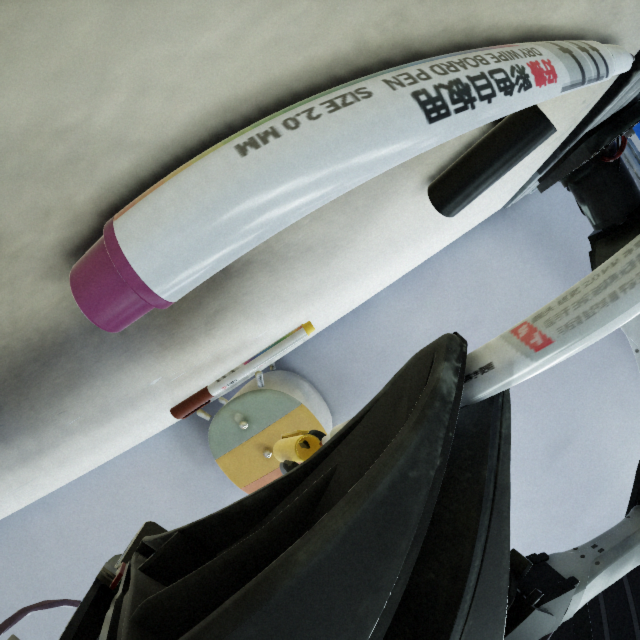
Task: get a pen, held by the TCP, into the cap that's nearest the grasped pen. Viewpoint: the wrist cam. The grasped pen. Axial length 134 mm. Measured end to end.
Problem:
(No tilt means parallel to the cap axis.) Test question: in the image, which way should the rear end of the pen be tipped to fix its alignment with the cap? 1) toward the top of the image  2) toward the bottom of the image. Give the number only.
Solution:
2

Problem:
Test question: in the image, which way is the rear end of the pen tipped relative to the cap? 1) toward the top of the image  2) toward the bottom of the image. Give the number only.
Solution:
1

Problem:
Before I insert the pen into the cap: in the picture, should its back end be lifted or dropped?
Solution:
Dropped

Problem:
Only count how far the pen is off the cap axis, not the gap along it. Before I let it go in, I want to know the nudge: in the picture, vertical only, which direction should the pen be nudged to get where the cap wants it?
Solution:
Down

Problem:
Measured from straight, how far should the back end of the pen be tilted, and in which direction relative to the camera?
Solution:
12°, toward the camera

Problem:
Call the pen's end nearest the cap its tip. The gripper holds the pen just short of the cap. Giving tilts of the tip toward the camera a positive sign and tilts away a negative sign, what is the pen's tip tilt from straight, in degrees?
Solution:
+12°

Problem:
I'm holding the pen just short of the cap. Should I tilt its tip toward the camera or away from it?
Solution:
Away from the camera.

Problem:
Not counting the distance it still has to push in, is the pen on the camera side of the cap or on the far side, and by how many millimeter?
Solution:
On the far side, 2.6 mm.
